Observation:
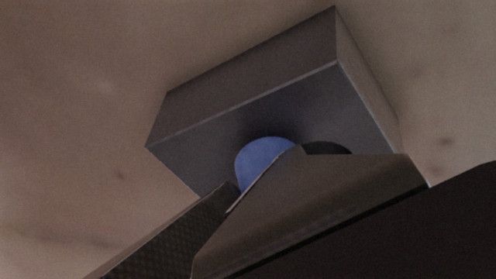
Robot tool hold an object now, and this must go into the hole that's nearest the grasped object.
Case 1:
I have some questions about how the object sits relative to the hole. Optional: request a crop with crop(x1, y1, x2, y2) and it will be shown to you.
crop(150, 0, 410, 260)
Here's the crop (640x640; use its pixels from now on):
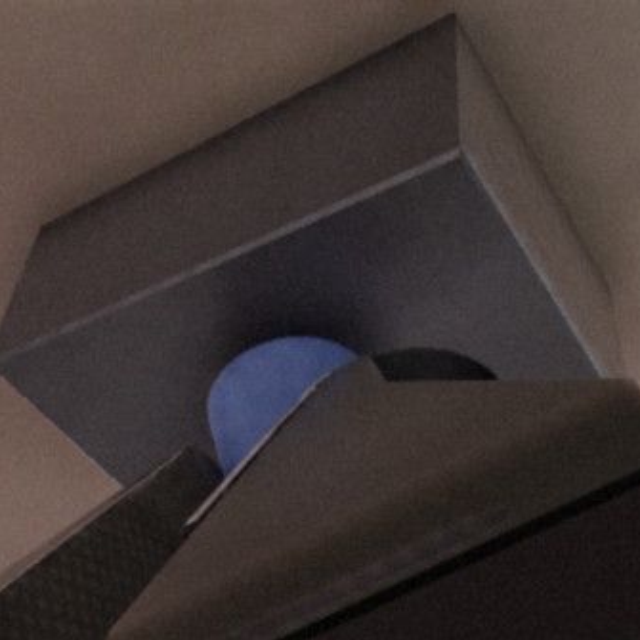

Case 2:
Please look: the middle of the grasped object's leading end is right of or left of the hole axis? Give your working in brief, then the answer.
Leading end at (291, 402), hole at (421, 409)
Gap along the axis ≈ 4.7 mm
Pushed straight in, it lands at (295, 373)
Its miss has a component of 128.1 px left
Scale that way ≈ 8.32 px/mm
Offset = 128.1 / 8.32 = 15.4 mm
So: Left

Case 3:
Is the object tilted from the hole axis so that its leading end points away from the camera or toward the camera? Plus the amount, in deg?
Away, 7°

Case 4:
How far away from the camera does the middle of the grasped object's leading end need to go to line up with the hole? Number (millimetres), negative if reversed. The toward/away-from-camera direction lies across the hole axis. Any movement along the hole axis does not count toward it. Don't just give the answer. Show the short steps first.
Leading end at (291, 402), hole at (421, 409)
Gap along the axis ≈ 4.7 mm
Pushed straight in, it lands at (295, 373)
Its miss has a component of 27.0 px toward the camera
Scale that way ≈ 5.65 px/mm
Offset = 27.0 / 5.65 = 4.8 mm
So: 4.8

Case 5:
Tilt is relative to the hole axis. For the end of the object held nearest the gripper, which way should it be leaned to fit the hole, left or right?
left

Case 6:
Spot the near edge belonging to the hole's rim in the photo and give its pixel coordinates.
(428, 348)

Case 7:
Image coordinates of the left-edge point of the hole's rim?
(334, 403)

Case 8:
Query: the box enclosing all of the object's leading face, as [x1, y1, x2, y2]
[207, 334, 374, 464]

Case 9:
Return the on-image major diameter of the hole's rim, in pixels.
175 px

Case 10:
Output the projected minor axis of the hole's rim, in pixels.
116 px

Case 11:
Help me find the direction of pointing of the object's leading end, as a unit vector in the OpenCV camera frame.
[-0.10, -0.60, 0.79]
